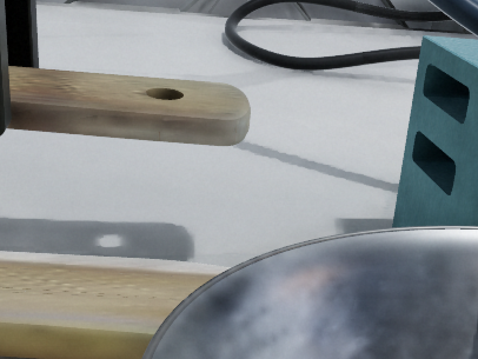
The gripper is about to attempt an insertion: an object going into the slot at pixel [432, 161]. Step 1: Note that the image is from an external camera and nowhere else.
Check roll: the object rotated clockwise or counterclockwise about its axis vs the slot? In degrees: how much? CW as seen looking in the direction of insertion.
clockwise, 4 deg

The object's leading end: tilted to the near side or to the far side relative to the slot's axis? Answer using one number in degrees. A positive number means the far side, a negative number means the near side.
-5

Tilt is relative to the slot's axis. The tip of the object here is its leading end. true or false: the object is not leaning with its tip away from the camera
true
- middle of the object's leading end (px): (250, 114)
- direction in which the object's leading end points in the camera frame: [0.99, 0.04, 0.16]
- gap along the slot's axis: 44 mm
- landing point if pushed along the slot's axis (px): (434, 124)
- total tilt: 5 deg
